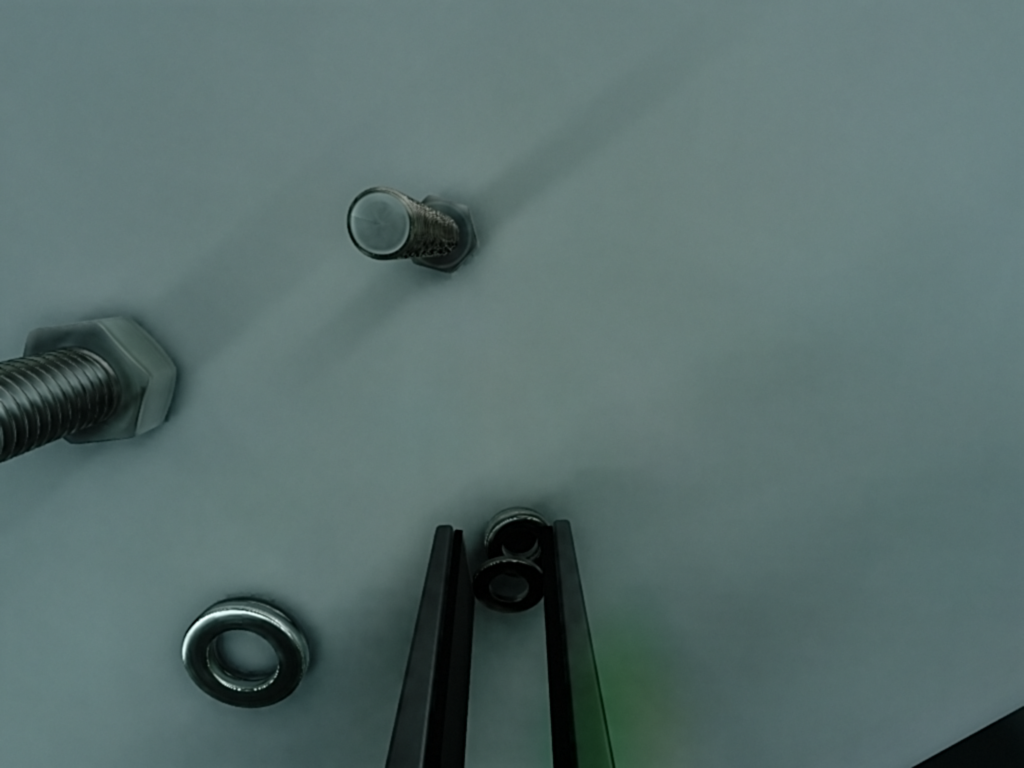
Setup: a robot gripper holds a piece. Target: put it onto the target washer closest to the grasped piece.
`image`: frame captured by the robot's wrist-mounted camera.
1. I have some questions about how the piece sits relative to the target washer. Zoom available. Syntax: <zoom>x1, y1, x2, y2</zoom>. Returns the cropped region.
<zoom>380, 480, 580, 680</zoom>
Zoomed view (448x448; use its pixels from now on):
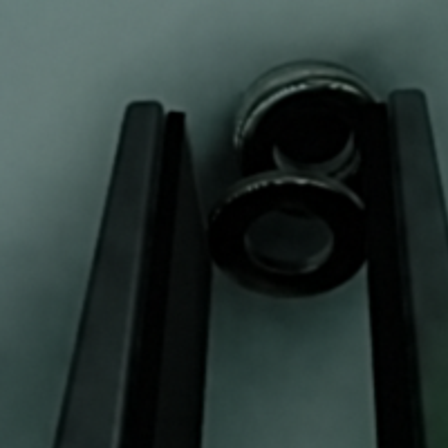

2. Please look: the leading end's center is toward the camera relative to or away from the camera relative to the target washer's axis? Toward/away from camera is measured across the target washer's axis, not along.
Away

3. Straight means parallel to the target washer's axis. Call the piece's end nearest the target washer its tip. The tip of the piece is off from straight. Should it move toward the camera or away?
away

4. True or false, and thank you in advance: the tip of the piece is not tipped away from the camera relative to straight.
True
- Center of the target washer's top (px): (315, 152)
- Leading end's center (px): (289, 228)
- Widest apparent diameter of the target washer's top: 160 px
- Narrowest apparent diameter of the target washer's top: 140 px
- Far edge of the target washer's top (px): (315, 222)
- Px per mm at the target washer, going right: 8.1
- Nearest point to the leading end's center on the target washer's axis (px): (316, 177)
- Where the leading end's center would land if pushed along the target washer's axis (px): (289, 202)
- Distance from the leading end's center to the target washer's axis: 7.8 mm
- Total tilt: 11°
